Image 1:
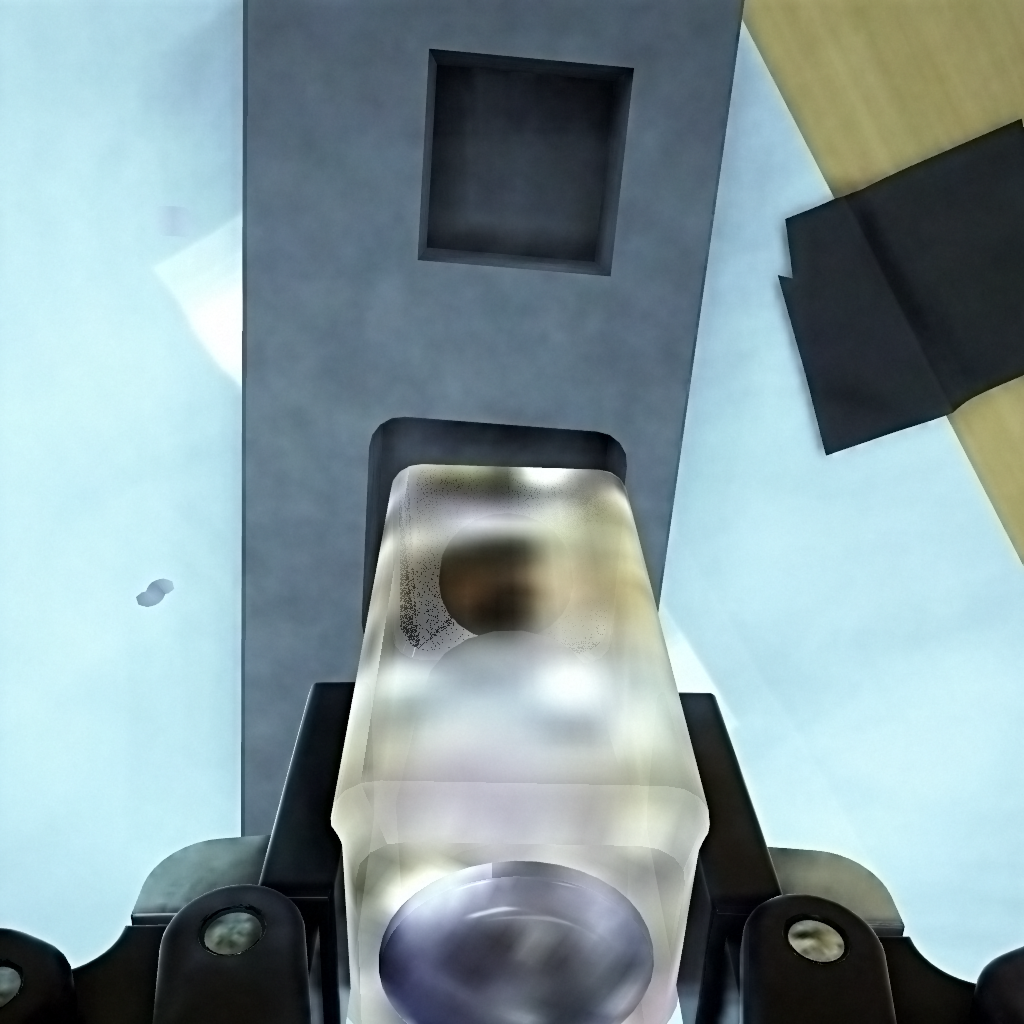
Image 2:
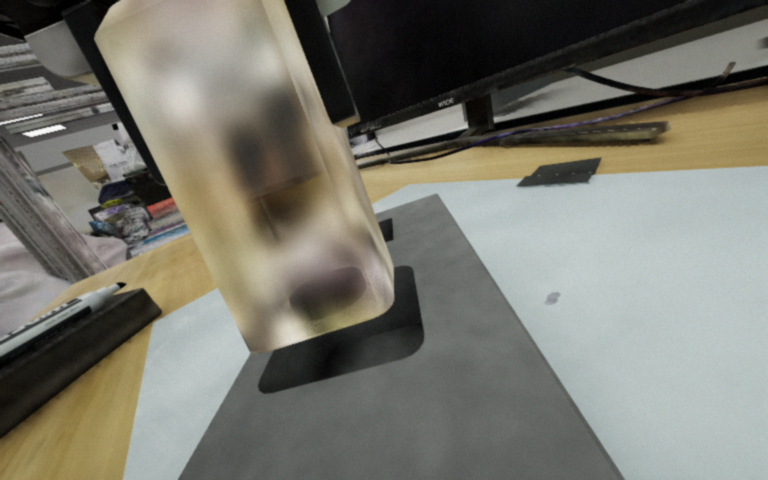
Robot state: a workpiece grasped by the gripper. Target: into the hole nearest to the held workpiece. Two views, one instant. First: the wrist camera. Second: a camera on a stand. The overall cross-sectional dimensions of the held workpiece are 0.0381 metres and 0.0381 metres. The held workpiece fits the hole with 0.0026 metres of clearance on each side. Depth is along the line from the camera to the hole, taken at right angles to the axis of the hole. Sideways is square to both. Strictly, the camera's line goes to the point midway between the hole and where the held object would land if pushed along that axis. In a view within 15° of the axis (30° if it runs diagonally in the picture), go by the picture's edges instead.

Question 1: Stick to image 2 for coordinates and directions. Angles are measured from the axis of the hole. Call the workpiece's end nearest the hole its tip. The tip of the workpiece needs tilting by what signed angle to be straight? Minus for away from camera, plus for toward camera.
-9°
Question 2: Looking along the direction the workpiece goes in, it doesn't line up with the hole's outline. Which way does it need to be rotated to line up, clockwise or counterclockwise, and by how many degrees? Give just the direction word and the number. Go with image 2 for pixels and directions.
clockwise 3
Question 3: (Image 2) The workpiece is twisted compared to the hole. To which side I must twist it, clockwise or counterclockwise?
Clockwise
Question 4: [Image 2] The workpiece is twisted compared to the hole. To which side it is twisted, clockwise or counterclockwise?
Counterclockwise
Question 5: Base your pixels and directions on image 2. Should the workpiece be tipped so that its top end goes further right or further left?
left
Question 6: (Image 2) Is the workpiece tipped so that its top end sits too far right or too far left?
right
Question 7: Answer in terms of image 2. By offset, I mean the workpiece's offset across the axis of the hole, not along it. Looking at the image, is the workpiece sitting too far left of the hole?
Yes
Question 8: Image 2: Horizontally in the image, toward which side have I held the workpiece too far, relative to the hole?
The left.
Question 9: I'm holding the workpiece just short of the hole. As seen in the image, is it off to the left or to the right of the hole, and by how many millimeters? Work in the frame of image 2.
To the left, 2 mm
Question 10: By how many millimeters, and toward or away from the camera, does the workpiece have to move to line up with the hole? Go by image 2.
2 mm toward the camera.
